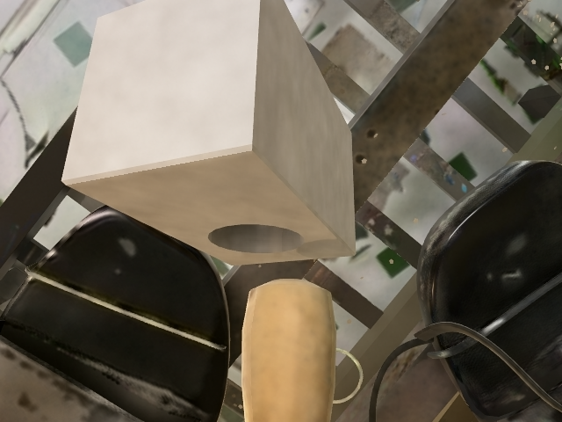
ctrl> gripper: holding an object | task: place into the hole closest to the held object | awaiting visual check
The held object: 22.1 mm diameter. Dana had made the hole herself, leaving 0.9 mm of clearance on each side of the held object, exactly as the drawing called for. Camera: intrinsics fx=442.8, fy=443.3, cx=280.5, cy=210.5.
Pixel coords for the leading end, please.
(290,283)
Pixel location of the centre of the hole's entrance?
(256,240)
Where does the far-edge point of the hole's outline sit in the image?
(257,253)
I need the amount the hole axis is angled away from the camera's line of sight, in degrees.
73
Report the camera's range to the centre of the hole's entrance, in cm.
11.1 cm
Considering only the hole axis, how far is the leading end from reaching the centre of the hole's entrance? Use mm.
10.0 mm
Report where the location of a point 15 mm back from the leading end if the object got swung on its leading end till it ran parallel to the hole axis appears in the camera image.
(289,346)
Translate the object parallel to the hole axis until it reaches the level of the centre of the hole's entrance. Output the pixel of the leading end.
(291,244)
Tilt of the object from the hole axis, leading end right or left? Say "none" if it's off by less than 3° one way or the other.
none
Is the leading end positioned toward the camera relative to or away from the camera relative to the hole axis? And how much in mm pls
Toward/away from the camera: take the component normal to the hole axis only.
2.3 mm away
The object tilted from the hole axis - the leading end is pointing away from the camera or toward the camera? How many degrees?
0°
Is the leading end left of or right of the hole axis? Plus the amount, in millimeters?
8.8 mm right
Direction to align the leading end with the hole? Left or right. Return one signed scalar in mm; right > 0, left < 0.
-8.8
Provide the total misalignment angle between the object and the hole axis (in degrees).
0
